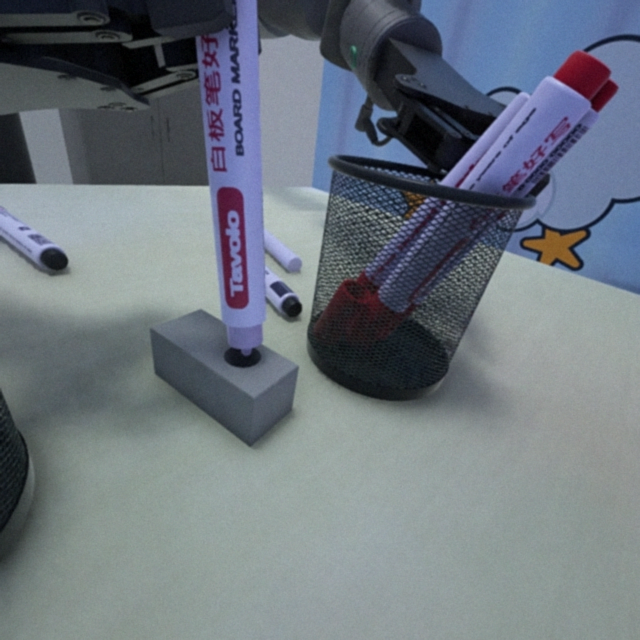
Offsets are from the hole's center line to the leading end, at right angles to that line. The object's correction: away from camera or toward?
Away from the camera.
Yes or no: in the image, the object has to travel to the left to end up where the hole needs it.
Yes
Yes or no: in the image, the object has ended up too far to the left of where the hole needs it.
No
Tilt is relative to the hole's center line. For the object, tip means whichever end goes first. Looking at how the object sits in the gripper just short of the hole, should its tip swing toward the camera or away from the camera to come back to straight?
Its tip should swing 7.2° away from the camera.
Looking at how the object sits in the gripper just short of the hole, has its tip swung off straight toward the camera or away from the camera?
Its tip has swung 7.2° toward the camera.
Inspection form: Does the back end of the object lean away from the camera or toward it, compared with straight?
The back end leans 7.2° away from the camera.
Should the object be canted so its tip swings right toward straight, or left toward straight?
Left
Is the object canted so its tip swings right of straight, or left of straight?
Right
